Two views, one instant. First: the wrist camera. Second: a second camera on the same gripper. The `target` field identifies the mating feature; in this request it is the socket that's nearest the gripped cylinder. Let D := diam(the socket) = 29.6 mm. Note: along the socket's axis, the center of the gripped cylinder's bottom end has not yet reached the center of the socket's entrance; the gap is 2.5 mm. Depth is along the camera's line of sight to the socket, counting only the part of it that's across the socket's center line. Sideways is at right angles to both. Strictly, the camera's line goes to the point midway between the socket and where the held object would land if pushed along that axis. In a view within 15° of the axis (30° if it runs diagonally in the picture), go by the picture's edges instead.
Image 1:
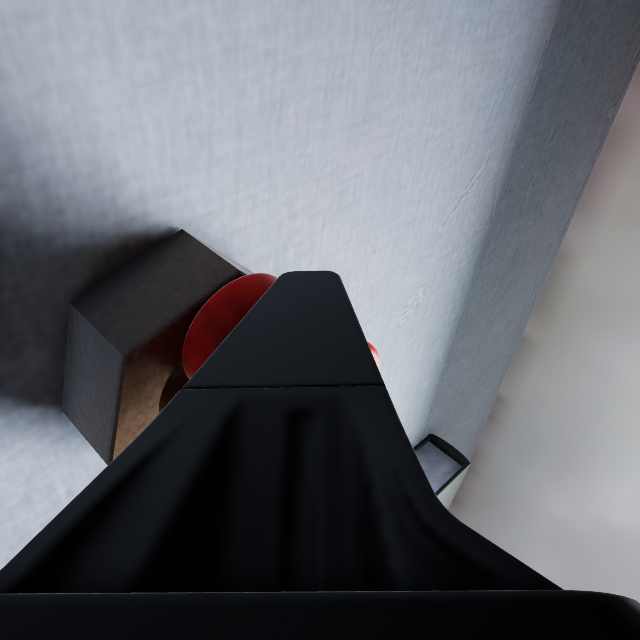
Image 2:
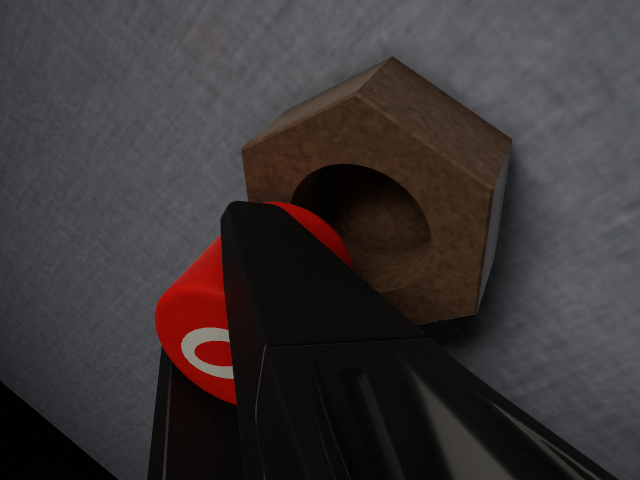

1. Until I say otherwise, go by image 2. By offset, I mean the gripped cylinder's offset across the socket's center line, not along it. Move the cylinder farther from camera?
No
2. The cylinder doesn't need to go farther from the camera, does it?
No, it doesn't.
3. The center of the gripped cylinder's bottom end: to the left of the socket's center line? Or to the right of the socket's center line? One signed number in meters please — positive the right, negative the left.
-0.008
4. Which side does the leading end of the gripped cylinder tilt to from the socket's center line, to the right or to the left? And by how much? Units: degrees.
1 degree left
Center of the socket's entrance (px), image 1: (215, 380)
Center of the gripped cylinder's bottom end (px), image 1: (235, 329)
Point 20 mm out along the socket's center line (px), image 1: (273, 433)
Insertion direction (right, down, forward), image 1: [-0.71, -0.51, 0.49]
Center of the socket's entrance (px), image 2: (357, 232)
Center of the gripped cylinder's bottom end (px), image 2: (292, 258)
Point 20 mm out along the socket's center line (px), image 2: (316, 293)
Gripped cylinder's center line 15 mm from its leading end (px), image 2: (259, 302)
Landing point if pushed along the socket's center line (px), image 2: (297, 251)
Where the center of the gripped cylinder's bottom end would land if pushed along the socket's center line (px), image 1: (228, 323)
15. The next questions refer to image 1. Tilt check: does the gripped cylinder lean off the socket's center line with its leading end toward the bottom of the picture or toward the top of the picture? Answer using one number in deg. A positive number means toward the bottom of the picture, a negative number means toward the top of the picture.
-1
